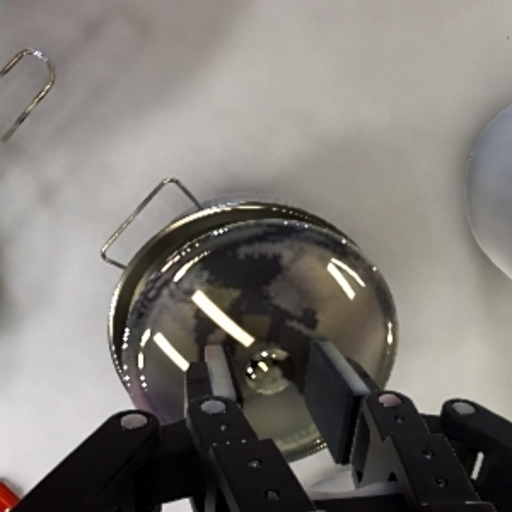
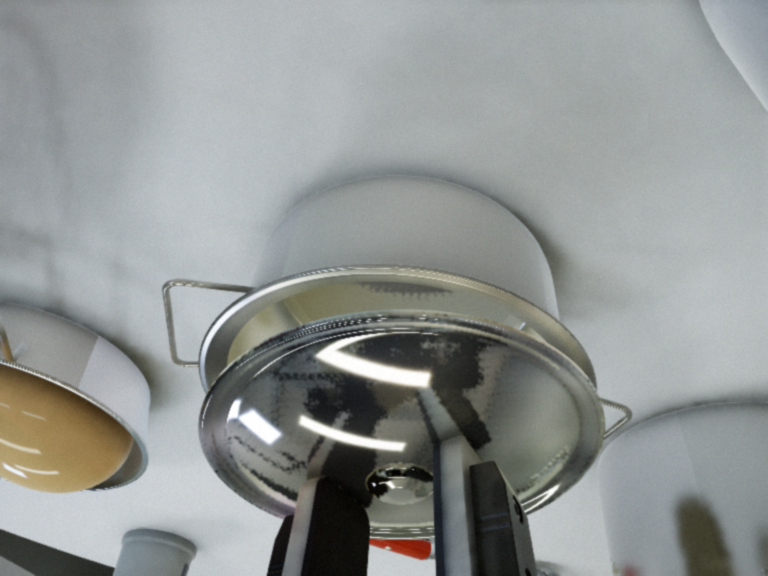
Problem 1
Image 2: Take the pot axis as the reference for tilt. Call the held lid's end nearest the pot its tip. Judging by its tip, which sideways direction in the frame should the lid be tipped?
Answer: Right

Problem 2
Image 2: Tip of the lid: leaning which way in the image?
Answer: Left

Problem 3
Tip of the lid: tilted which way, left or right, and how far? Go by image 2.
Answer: 5° to the left

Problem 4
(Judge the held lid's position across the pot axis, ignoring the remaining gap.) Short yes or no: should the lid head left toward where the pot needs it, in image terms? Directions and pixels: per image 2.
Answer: Yes

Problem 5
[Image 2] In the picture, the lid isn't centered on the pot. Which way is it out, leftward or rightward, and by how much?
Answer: Rightward, 2.6 mm

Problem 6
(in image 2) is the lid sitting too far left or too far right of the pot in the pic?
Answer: too far right

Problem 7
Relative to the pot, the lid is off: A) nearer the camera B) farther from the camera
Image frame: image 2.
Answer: A

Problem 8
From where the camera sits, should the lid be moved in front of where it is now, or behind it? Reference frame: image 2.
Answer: behind

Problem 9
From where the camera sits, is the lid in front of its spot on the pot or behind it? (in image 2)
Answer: in front

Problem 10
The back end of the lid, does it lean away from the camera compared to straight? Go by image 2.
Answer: No

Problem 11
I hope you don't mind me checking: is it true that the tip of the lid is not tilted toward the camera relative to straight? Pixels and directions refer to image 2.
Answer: Yes

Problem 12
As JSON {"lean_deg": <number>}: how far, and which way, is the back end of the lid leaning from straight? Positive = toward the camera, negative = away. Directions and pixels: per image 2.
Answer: {"lean_deg": 4}
